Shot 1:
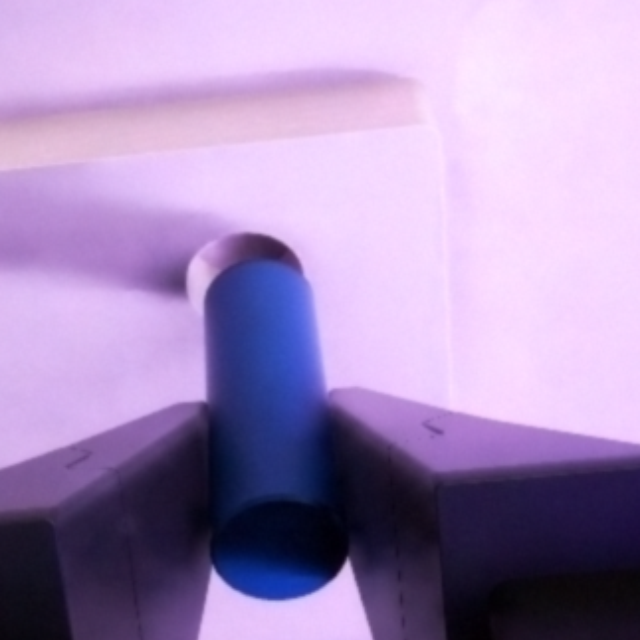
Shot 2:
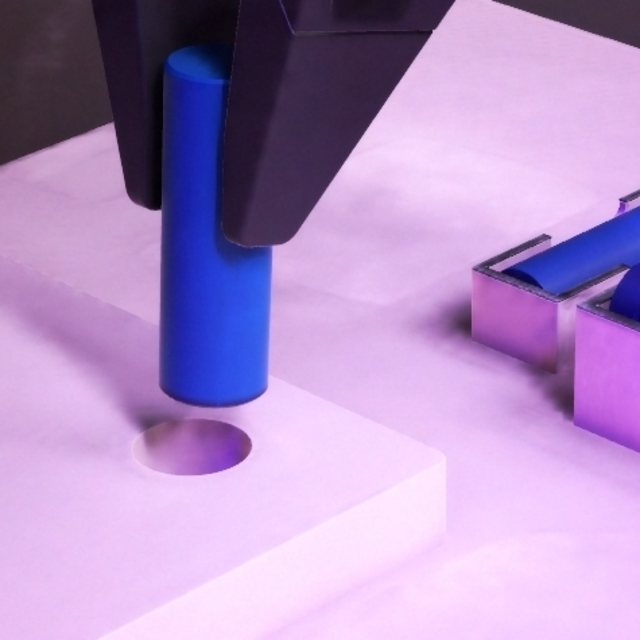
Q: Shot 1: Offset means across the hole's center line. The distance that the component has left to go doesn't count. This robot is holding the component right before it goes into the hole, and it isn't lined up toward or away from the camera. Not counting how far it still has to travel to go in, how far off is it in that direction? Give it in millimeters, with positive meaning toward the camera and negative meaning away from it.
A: +2.9 mm
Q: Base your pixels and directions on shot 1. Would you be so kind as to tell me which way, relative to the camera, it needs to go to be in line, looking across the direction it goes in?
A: Away from the camera
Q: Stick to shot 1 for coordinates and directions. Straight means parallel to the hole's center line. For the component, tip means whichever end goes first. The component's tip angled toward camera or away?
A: away
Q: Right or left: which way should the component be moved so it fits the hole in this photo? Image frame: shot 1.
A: left
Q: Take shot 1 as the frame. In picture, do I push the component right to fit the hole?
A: No
